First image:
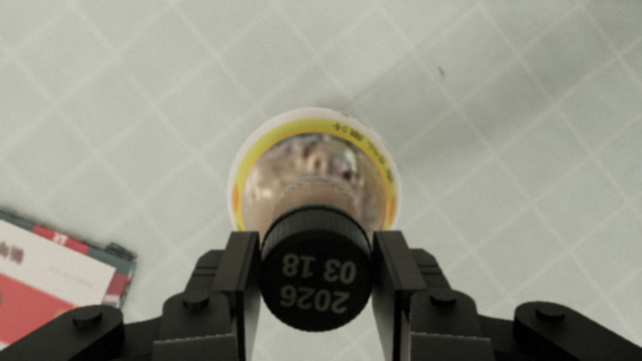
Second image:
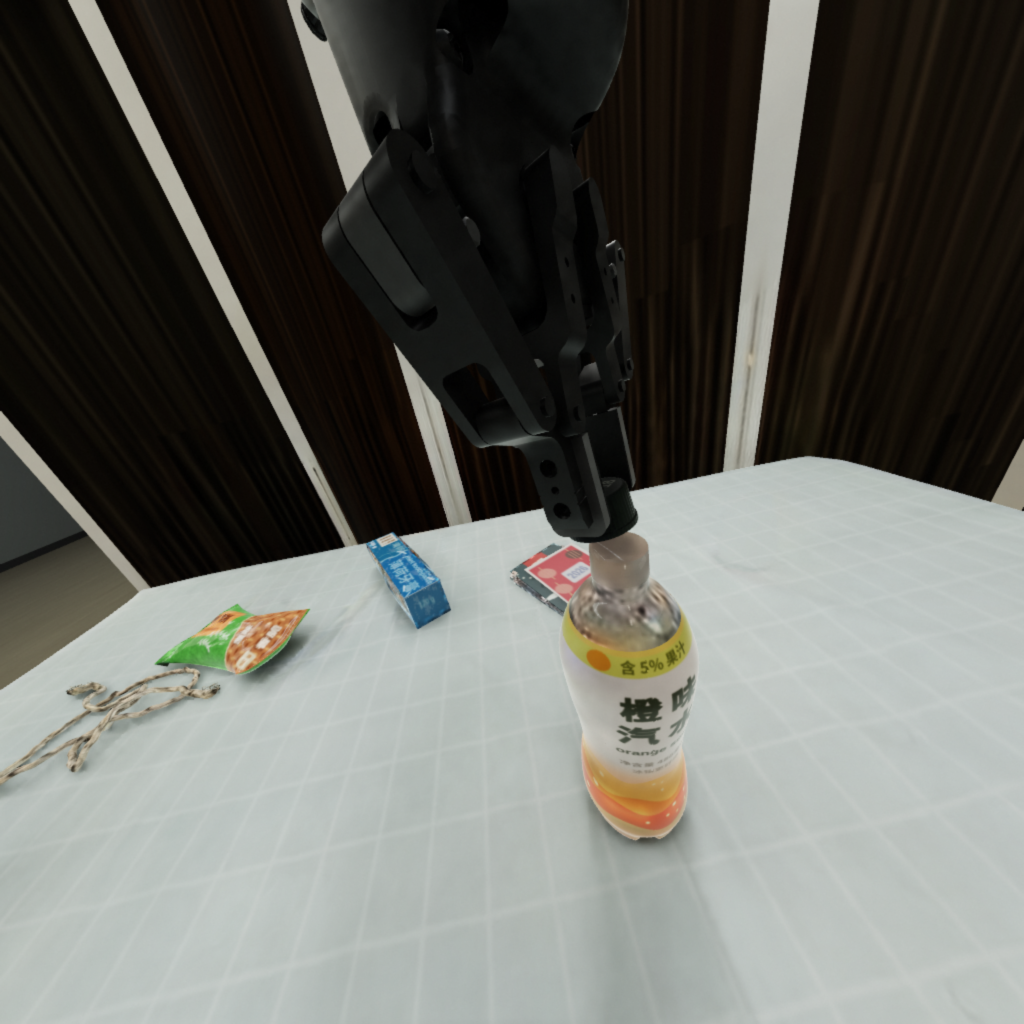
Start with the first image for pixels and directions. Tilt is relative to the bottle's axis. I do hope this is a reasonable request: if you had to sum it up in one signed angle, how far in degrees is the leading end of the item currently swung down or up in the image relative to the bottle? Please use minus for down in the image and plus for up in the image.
+12°

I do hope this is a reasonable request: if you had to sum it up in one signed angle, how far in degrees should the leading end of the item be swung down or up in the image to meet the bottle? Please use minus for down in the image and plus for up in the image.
-12°

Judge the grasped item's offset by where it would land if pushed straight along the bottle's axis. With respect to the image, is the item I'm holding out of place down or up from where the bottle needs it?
down

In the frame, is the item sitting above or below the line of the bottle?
Below

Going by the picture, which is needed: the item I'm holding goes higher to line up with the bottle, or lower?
higher
